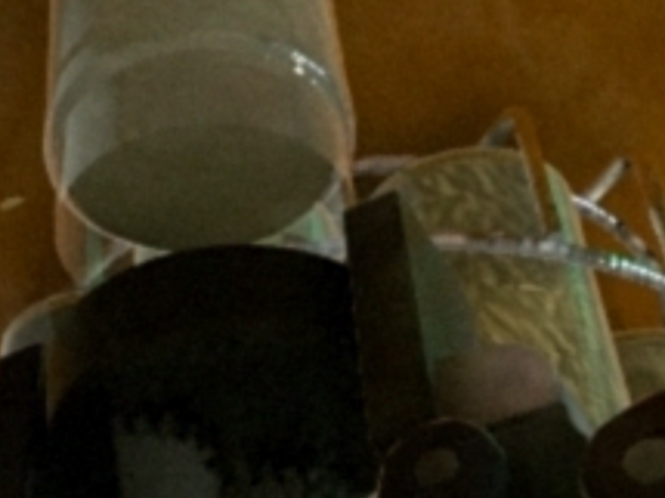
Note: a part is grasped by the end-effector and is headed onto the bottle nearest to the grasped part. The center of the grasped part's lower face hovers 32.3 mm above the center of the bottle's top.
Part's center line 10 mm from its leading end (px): (233, 428)
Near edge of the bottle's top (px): (192, 61)
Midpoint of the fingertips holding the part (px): (223, 316)
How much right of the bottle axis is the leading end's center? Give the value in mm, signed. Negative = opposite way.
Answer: 1.6
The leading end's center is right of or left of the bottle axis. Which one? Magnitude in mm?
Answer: Right, 1.6 mm
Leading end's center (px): (227, 361)
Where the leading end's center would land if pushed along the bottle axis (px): (212, 176)
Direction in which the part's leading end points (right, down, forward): [-0.01, -0.75, 0.66]
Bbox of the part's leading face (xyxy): [48, 243, 409, 458]
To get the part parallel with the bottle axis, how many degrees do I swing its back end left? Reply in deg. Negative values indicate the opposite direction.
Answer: 0.7
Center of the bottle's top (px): (200, 163)
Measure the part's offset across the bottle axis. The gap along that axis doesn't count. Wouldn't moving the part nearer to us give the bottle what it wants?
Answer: Yes
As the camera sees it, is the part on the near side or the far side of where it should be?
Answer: the far side
